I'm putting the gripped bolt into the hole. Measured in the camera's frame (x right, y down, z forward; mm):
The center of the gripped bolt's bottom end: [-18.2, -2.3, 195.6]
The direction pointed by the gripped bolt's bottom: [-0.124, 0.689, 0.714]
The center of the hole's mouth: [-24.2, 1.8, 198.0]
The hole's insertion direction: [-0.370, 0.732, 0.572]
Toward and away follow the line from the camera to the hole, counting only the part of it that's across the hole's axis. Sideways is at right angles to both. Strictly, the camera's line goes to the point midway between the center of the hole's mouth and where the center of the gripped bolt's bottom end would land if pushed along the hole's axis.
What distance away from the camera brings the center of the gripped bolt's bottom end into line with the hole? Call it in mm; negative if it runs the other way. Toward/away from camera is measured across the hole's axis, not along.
-1.2
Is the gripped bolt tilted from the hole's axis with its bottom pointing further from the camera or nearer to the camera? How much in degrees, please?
Further, 10.4 deg
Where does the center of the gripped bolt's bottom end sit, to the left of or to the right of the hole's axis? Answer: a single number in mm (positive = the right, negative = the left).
+3.7
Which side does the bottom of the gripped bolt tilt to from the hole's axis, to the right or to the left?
Right
